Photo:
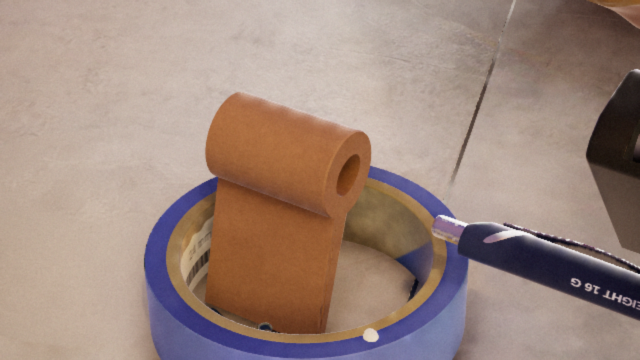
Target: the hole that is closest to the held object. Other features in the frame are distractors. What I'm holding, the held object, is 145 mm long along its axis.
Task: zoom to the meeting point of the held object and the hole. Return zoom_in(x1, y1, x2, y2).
zoom_in(290, 60, 580, 350)
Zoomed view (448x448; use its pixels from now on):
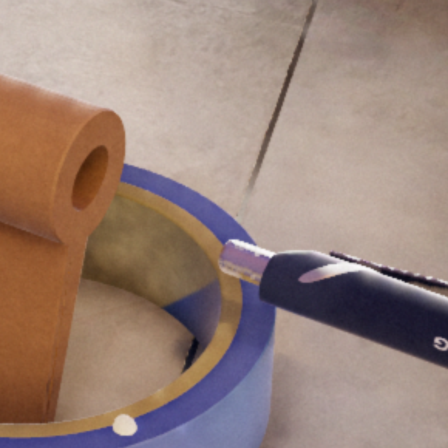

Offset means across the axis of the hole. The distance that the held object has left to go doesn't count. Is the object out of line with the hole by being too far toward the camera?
No

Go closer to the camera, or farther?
Closer.
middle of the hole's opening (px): [90, 177]
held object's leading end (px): [223, 253]
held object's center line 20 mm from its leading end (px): [324, 290]
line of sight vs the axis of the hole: 65°
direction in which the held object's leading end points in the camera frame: [-0.85, -0.31, 0.43]
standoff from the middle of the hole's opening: 28.9 mm
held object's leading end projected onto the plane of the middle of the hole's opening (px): [84, 204]
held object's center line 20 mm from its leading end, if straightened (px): [324, 289]
